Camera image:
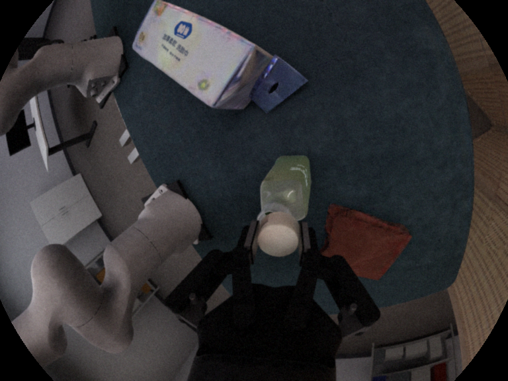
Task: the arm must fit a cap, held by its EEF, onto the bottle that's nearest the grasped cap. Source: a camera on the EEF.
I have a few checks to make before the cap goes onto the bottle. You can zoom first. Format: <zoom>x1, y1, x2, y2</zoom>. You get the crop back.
<zoom>230, 170, 330, 270</zoom>
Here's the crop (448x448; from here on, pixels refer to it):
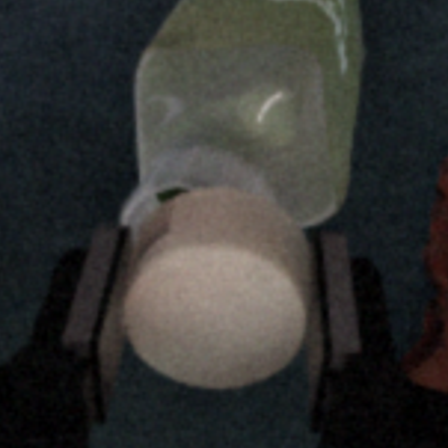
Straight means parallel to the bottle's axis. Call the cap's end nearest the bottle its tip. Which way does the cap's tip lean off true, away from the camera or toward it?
Away
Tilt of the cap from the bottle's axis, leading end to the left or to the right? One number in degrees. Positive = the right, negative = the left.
-9
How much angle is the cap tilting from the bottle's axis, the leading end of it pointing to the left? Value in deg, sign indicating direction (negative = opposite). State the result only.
9
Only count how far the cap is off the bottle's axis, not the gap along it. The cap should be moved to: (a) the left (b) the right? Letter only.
a
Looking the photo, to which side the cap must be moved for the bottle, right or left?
Left
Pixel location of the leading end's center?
(221, 264)
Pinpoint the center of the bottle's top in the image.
(190, 245)
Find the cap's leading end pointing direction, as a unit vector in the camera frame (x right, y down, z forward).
[0.18, -0.41, 0.89]
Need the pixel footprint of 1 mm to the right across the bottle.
4.5
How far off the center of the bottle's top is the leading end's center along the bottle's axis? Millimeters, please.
3.9 mm
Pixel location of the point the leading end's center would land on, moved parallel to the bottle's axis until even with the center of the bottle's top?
(225, 253)
